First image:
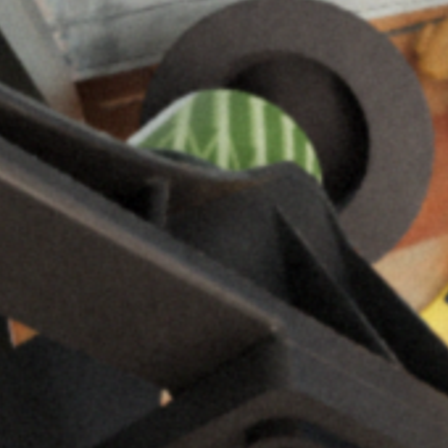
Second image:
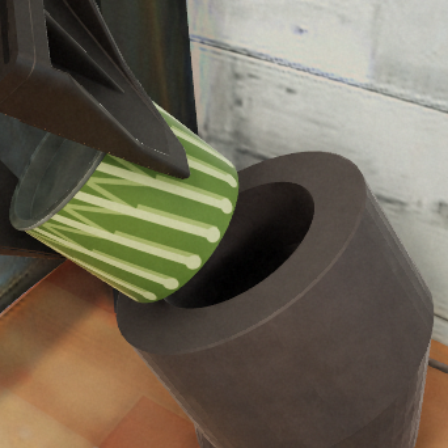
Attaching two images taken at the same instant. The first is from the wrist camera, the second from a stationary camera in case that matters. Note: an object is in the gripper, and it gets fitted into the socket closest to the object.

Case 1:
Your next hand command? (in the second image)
Tilt the object's back end 17° right and 4° away from the camera, pivoting on its leading end. Shift the object 14.3 mm right and 9.2 mm towards the camera. Then guide it straight in.

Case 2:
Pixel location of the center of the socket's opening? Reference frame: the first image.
[271, 143]

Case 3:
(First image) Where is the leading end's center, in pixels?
[227, 176]

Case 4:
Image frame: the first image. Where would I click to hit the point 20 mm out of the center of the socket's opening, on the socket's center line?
[259, 148]

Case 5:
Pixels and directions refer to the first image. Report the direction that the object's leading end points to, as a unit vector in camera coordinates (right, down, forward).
[0.35, -0.31, 0.88]

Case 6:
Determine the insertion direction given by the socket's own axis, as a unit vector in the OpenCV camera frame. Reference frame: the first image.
[0.35, -0.01, 0.93]

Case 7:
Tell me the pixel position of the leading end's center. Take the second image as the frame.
[179, 227]

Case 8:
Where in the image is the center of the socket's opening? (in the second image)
[233, 241]

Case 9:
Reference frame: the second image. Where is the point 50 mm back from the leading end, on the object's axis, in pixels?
[79, 157]

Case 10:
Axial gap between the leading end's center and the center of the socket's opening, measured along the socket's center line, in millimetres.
14.0 mm

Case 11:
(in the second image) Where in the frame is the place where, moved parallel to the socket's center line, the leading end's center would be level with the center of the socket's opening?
[197, 253]

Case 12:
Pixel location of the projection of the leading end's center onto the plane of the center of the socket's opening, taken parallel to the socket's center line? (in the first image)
[238, 171]

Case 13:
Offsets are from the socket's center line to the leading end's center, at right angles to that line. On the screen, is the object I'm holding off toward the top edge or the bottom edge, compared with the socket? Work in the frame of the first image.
bottom

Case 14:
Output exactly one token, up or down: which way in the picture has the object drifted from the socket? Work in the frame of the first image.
down
